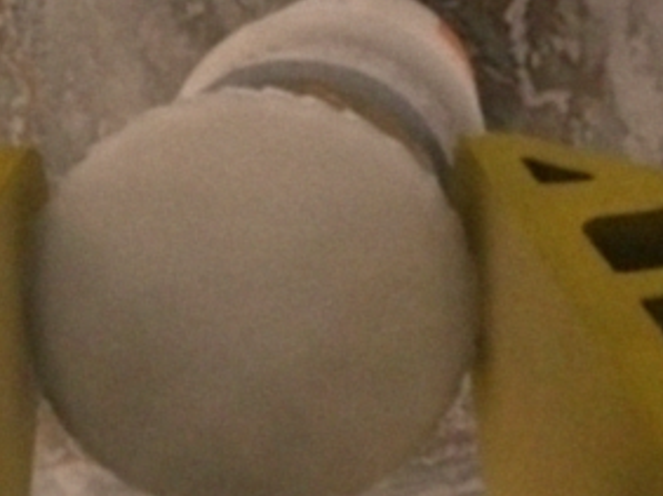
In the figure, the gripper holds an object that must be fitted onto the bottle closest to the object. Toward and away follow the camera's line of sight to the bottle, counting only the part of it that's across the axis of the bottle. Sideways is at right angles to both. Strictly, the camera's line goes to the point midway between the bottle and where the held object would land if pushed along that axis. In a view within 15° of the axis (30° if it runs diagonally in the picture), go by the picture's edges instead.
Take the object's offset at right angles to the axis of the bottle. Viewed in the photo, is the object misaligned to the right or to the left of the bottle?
Left
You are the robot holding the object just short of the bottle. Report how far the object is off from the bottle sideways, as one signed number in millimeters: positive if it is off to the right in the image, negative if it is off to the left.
-0.9 mm
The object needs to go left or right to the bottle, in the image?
Right
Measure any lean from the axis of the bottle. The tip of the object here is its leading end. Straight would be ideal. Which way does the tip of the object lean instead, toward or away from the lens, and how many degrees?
Away from the lens, 12°
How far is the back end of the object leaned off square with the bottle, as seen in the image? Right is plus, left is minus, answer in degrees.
5°
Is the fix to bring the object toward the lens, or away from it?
Toward the lens, 5.8 mm.
